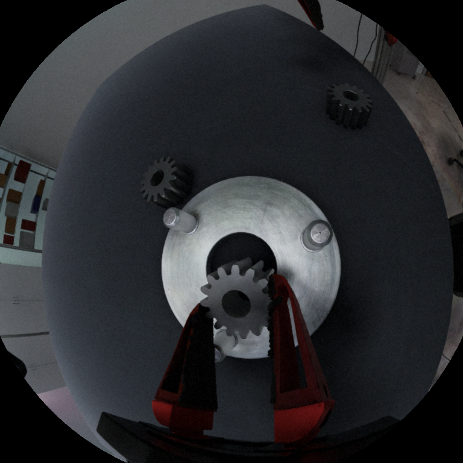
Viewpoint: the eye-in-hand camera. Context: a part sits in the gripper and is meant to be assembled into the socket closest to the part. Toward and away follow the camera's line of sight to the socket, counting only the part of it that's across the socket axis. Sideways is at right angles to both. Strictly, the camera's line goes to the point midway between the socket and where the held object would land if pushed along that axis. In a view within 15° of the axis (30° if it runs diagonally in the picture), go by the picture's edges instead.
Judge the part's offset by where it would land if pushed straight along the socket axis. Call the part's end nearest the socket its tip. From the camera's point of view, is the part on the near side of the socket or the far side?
The near side.
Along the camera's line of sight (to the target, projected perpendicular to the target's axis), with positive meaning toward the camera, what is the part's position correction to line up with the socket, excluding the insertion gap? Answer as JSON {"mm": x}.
{"mm": -2.3}
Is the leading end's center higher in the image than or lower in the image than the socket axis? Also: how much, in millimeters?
Lower, 15.1 mm
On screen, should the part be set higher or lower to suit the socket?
higher
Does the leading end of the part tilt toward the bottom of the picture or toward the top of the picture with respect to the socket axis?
Up
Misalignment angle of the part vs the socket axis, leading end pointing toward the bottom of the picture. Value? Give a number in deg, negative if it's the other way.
-7
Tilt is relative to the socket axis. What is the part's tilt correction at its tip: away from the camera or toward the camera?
The tip needs 5° away from the camera.
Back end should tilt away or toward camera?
toward
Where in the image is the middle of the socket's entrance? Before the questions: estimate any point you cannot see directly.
[239, 269]
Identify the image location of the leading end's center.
[248, 290]
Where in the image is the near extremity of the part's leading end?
[279, 278]
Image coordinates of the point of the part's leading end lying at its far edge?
[221, 299]
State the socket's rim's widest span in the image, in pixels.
73 px
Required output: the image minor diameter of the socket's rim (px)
70 px
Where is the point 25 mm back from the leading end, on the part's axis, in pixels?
[236, 304]
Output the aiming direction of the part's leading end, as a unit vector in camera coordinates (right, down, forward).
[0.35, 0.02, 0.94]
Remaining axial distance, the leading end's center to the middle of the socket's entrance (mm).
6.1 mm
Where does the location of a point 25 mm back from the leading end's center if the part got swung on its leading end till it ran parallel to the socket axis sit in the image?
[237, 297]
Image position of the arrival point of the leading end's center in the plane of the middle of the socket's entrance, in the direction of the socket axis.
[250, 288]
